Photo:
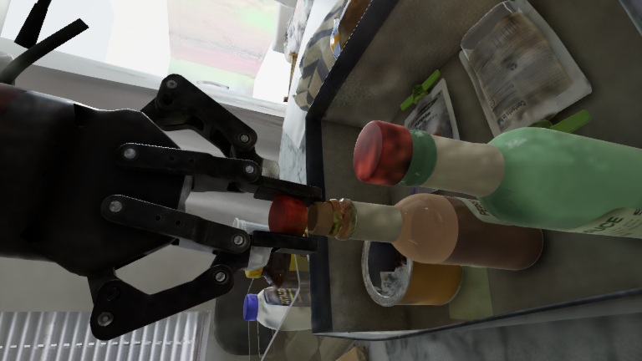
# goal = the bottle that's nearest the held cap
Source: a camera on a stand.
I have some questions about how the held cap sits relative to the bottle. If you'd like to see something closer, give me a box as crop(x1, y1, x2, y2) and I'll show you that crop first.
crop(260, 190, 360, 290)
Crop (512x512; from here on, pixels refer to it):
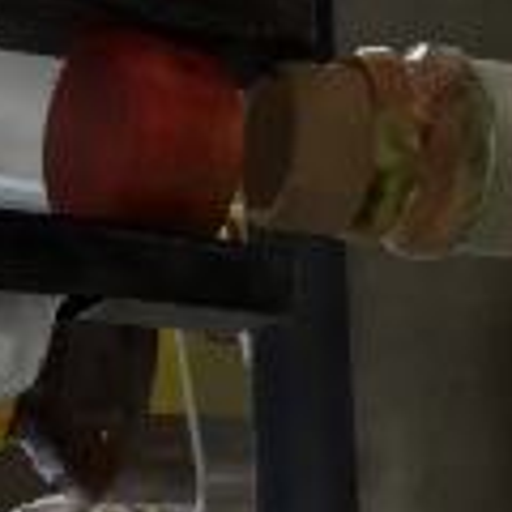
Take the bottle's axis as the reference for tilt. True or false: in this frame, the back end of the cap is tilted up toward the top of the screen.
True
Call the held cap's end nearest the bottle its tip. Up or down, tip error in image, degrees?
Down 5°
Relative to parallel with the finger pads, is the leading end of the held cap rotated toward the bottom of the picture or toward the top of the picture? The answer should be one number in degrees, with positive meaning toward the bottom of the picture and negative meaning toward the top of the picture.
-2
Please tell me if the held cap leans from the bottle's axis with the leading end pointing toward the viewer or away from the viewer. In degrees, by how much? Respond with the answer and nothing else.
Away, 13 degrees
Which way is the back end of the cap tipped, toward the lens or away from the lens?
Toward the lens
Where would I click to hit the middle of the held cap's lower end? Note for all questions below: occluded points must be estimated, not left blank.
x=187, y=156
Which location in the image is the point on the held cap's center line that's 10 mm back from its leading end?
x=113, y=141
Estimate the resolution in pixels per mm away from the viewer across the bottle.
2.9
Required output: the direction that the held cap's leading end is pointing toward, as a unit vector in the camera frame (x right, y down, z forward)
[0.81, 0.23, 0.54]
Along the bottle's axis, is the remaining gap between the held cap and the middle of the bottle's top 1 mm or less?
No
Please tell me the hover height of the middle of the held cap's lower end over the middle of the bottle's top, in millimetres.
9.8 mm
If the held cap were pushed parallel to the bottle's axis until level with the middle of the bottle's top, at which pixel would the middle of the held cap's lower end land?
x=265, y=164
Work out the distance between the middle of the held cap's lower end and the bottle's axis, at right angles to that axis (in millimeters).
2.6 mm
